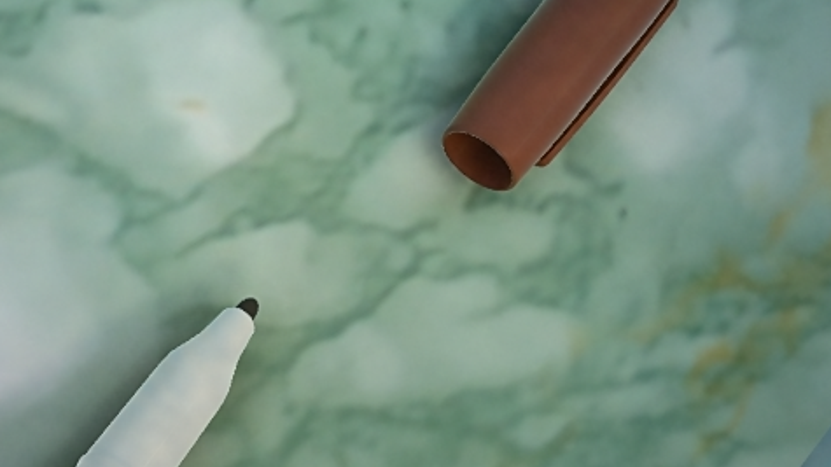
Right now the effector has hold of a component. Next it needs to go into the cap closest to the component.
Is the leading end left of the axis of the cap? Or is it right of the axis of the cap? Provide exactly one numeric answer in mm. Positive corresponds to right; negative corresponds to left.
-9.9
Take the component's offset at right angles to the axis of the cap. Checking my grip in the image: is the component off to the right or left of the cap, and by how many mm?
Left, 9.9 mm
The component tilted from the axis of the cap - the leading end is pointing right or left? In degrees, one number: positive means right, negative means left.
-2
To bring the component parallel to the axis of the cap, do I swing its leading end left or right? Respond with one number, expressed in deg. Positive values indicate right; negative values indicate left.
+2
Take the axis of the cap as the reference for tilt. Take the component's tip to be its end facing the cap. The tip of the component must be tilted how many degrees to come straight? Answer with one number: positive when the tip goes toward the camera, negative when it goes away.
+13°
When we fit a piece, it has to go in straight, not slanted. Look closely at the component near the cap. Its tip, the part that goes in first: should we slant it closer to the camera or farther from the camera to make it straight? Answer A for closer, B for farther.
A
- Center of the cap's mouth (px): (478, 160)
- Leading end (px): (254, 299)
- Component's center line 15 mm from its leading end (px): (186, 389)
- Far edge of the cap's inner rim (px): (465, 174)
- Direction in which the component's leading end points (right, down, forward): [0.54, -0.64, 0.55]
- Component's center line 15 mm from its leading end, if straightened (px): (175, 396)
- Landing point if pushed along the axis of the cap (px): (412, 109)
